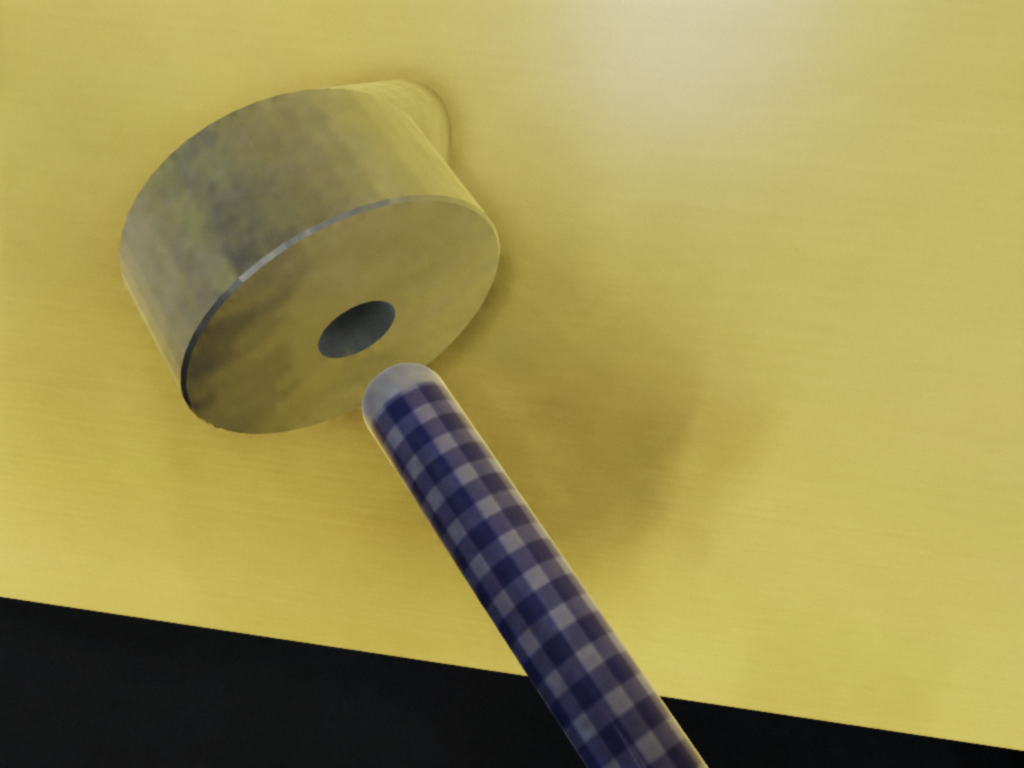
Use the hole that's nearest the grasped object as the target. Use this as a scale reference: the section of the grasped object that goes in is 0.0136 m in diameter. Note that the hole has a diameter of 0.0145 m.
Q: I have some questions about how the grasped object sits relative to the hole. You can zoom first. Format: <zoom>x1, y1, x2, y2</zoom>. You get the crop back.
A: <zoom>220, 140, 660, 580</zoom>
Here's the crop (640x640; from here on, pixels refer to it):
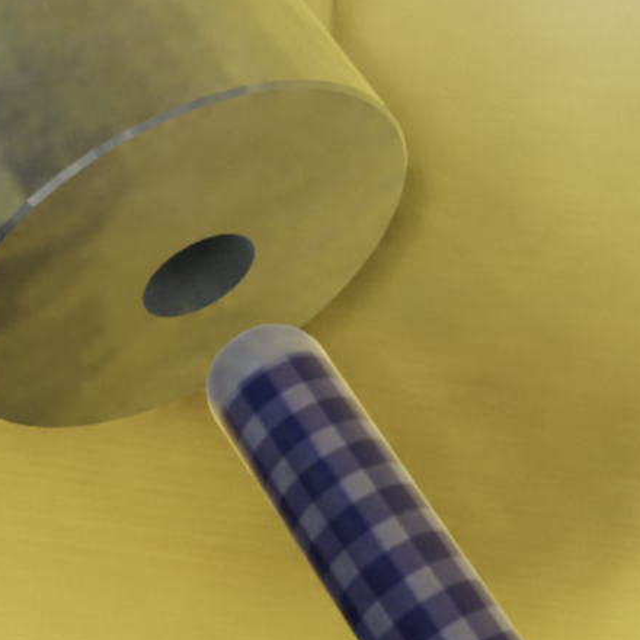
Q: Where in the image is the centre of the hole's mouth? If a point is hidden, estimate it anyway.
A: [200, 276]
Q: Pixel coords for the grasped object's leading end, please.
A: [244, 345]
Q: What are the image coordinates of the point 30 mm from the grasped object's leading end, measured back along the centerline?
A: [384, 560]
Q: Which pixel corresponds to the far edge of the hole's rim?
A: [216, 301]
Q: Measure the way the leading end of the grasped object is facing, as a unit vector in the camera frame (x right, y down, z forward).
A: [-0.53, -0.70, 0.48]
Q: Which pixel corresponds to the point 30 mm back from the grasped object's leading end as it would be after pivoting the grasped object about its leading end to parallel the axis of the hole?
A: [391, 572]
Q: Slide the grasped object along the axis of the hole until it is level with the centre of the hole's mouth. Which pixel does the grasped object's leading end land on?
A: [191, 263]
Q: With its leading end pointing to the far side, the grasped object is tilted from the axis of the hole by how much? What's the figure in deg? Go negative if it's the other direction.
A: 9
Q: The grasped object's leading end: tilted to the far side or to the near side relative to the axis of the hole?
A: far side
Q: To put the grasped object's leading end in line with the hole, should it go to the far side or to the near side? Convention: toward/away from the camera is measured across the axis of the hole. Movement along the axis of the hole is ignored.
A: far side
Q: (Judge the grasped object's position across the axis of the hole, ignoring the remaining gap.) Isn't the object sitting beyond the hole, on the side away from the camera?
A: No
